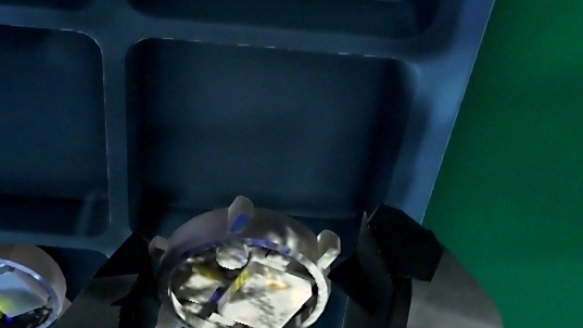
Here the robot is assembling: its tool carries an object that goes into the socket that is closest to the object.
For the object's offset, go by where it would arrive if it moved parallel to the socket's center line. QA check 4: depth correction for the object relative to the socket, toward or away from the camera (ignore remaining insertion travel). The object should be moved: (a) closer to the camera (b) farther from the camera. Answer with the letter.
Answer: a

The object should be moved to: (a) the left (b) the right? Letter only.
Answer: b

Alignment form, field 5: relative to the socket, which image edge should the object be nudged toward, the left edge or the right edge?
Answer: Right edge

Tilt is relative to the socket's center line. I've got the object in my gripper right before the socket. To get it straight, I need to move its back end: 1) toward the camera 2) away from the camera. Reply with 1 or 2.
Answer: 1
